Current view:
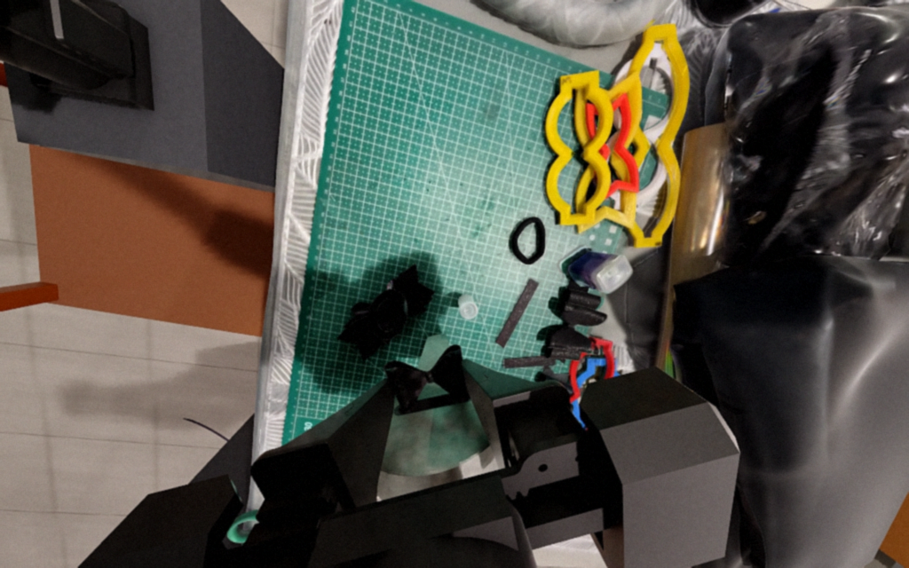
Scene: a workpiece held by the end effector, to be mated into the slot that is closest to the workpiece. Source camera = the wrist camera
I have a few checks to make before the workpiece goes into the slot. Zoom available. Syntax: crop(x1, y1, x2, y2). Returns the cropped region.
crop(360, 340, 480, 460)
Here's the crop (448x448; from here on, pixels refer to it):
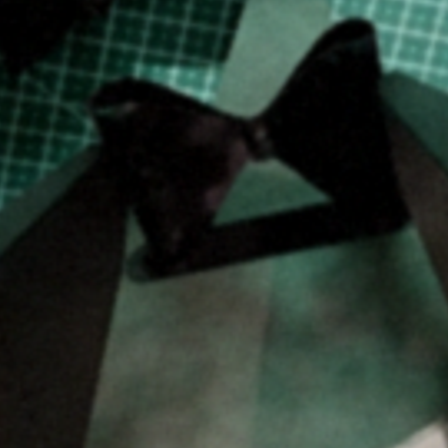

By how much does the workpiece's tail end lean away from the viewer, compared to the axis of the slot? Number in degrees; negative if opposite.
-4
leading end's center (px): (277, 226)
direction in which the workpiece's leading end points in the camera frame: [0.20, 0.93, 0.30]
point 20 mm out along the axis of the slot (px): (254, 133)
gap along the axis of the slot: 2 mm
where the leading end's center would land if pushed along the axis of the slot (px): (279, 234)
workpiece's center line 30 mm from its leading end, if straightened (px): (239, 73)
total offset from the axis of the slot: 0 mm
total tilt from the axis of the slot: 4°
